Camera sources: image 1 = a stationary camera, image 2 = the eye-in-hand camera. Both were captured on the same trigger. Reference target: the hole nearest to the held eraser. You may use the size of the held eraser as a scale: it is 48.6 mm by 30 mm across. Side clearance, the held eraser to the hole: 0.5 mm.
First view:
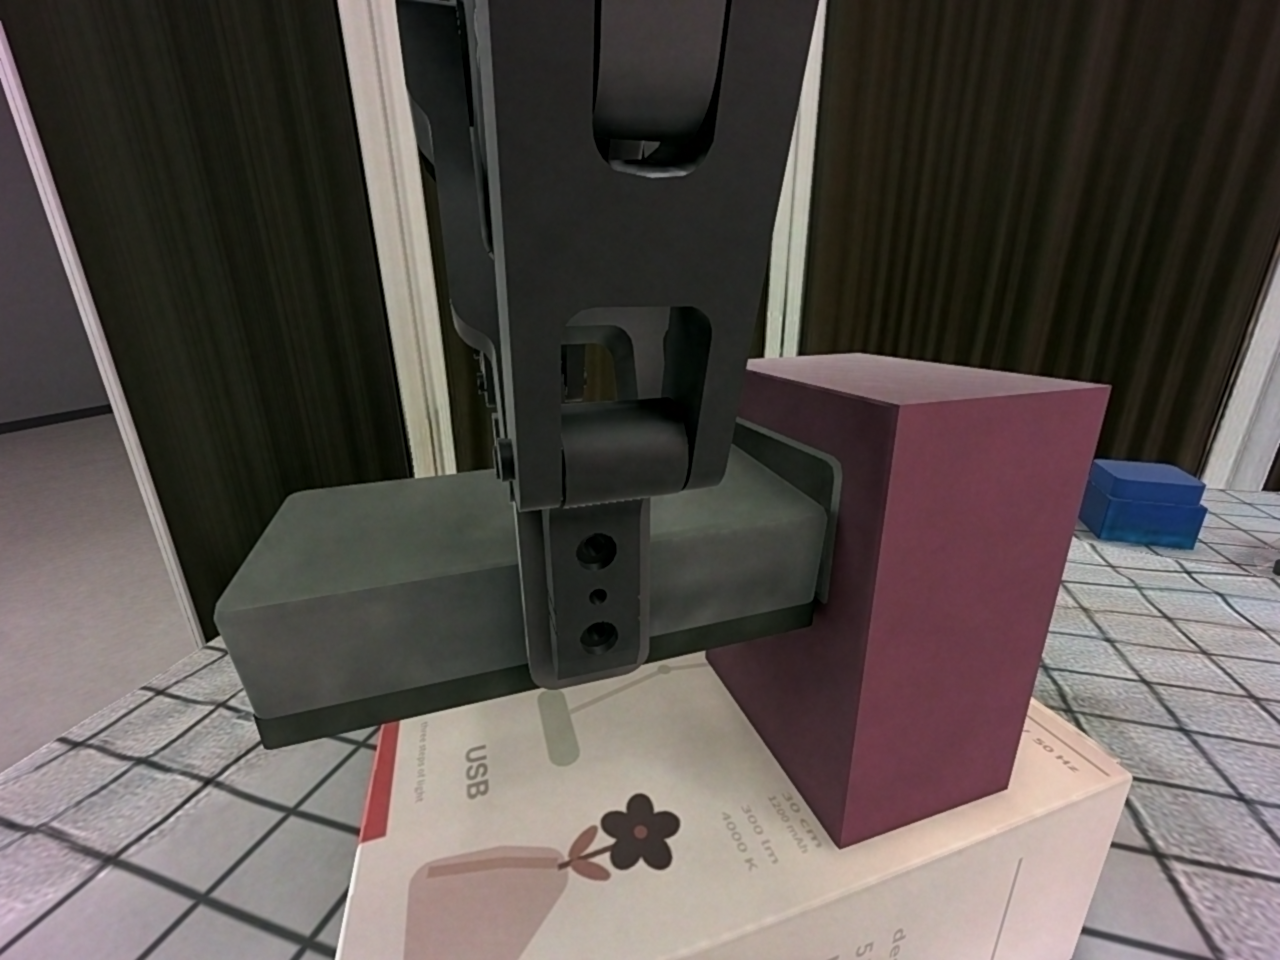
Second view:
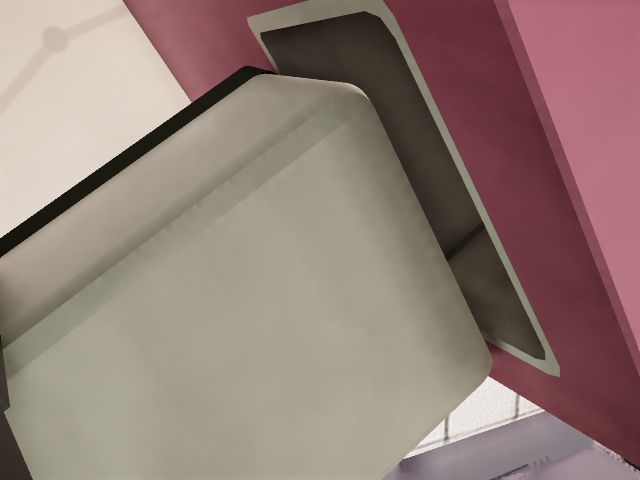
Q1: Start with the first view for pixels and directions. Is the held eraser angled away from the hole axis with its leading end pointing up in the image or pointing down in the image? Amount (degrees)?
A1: 0.6° up

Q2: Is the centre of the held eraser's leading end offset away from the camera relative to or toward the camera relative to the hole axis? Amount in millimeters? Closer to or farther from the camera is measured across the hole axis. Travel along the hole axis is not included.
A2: 1 mm toward

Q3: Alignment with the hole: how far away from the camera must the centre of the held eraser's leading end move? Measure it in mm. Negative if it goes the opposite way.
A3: 1

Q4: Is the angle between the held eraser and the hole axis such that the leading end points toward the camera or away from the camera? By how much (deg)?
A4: 0.5° toward

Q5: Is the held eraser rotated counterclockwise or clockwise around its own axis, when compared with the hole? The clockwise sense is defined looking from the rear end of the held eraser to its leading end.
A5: Clockwise

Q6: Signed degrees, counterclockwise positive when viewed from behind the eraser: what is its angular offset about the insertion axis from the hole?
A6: -4.5

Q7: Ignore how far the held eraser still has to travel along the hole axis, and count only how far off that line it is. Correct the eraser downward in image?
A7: No

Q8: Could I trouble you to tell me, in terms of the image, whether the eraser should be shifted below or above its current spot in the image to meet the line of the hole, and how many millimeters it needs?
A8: Above, 7 mm

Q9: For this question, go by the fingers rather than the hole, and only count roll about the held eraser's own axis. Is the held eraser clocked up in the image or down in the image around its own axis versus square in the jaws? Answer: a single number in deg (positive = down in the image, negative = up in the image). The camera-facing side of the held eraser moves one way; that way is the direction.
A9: 1.9
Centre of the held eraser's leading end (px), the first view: (770, 523)
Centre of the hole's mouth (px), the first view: (769, 496)
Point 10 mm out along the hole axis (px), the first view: (734, 500)
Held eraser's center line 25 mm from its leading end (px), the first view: (678, 538)
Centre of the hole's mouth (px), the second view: (400, 193)
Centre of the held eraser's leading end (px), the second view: (378, 212)
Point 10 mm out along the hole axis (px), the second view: (343, 241)
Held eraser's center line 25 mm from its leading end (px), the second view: (238, 327)
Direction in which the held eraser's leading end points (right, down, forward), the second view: [0.76, -0.62, 0.22]
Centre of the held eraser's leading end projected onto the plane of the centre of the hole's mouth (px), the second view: (386, 206)
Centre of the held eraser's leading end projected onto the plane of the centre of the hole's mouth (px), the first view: (775, 522)

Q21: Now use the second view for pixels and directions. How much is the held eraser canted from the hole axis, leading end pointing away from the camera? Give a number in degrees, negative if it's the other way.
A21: -0.6
